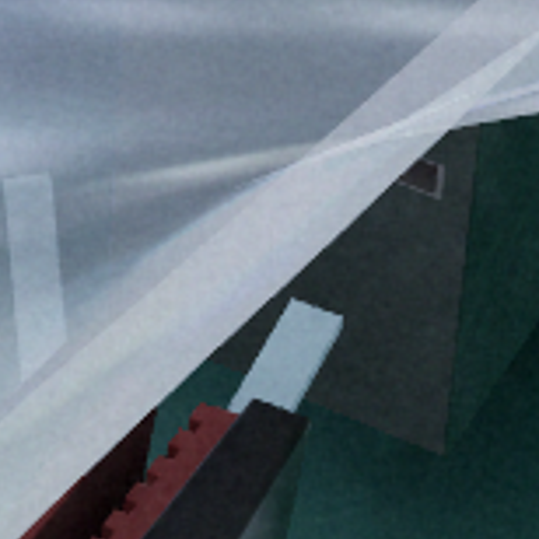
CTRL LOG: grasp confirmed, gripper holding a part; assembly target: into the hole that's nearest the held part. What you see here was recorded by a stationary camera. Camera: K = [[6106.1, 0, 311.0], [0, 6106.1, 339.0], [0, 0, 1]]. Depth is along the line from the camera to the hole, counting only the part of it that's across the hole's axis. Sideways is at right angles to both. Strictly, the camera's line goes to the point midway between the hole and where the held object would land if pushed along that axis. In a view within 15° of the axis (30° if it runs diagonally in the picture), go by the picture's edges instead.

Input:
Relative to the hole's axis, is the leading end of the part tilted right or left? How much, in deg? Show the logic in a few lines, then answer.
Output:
Leading end at [316, 314]
10 mm back along its center line: [268, 397]
If it were straight, that would be at [257, 396]
The difference has a component of 9.3 px right
At about 13.07 px/mm, that's 9.3 / 13.07 = 0.7 mm
Its rear end leans asin(0.7 / 10) = 4° that way, so its leading end points left
Answer: Left, 4°
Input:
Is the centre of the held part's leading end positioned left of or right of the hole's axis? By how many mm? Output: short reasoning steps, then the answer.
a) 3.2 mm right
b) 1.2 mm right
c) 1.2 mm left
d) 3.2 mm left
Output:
Leading end at [316, 314], hole at [402, 167]
Gap along the axis ≈ 18.4 mm
Pushed straight in, it lands at [420, 168]
Its miss has a component of 15.4 px right
Scale that way ≈ 12.57 px/mm
Offset = 15.4 / 12.57 = 1.2 mm
Answer: b
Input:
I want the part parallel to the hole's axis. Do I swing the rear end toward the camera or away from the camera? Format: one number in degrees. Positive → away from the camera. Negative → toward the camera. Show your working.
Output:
Leading end at [316, 314]
10 mm back along its center line: [268, 397]
If it were straight, that would be at [257, 396]
The difference has a component of 4.5 px toward the camera
At about 8.16 px/mm, that's 4.5 / 8.16 = 0.6 mm
Its rear end leans asin(0.6 / 10) = 3° that way, so its leading end points away from the camera
Answer: 3
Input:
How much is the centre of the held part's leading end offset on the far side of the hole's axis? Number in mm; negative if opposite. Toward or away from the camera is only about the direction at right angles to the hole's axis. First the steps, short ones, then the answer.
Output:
Leading end at [316, 314], hole at [402, 167]
Gap along the axis ≈ 18.4 mm
Pushed straight in, it lands at [420, 168]
Its miss has a component of 9.3 px toward the camera
Scale that way ≈ 8.28 px/mm
Offset = 9.3 / 8.28 = 1.1 mm
Answer: -1.1
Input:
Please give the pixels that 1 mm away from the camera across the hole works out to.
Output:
8.3
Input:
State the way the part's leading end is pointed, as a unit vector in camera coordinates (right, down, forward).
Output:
[0.37, -0.64, 0.67]
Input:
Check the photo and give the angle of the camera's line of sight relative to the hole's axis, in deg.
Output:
49°
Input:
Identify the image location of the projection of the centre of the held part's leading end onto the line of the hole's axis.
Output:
[298, 312]
